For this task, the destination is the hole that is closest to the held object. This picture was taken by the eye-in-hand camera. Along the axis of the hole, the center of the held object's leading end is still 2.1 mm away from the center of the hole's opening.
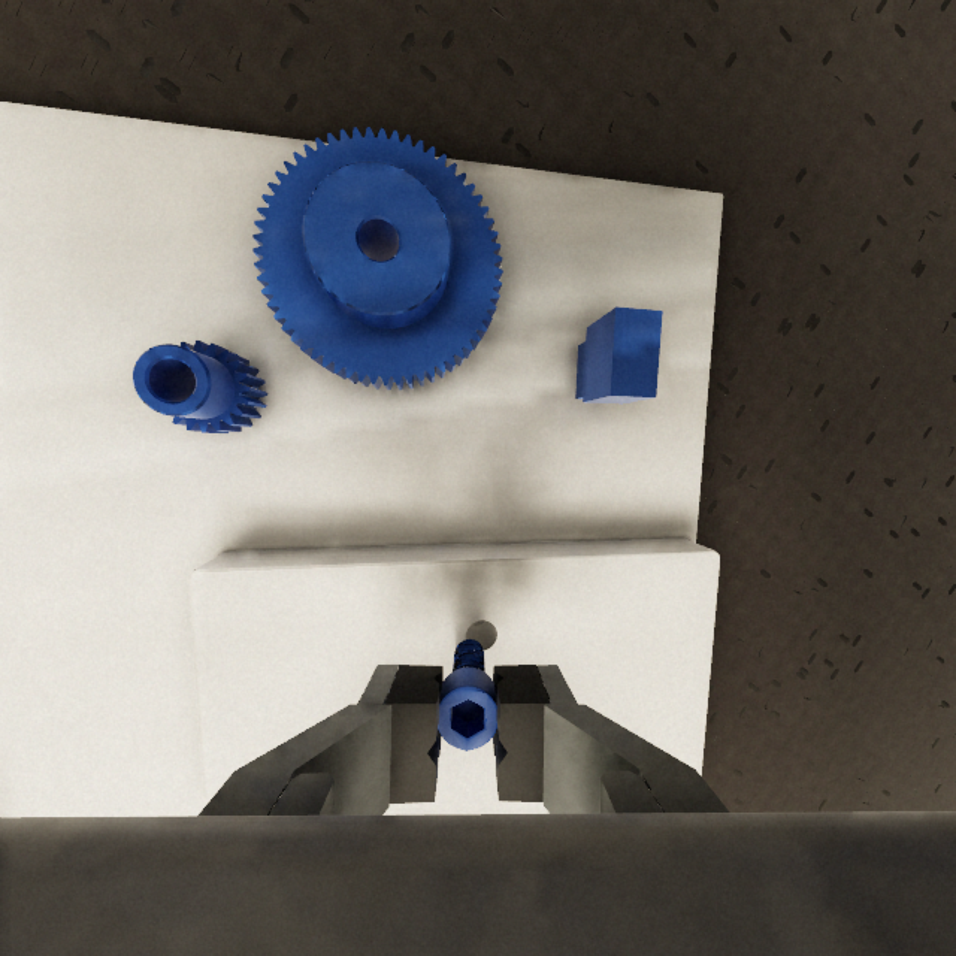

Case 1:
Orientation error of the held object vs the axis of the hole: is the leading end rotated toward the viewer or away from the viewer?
away
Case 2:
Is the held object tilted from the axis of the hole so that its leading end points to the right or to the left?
right
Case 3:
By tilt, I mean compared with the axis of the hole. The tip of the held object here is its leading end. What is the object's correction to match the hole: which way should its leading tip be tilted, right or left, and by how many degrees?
Left, 6 degrees
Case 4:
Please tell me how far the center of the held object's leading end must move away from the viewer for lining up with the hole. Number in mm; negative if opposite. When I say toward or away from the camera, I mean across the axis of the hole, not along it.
-3
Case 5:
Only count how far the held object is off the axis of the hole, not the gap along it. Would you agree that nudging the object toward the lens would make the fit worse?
No
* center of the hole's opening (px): (481, 635)
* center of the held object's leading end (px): (469, 653)
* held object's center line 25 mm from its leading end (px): (467, 708)
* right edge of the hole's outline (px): (496, 631)
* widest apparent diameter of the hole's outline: 32 px
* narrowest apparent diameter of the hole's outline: 29 px
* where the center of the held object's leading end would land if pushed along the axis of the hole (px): (468, 648)
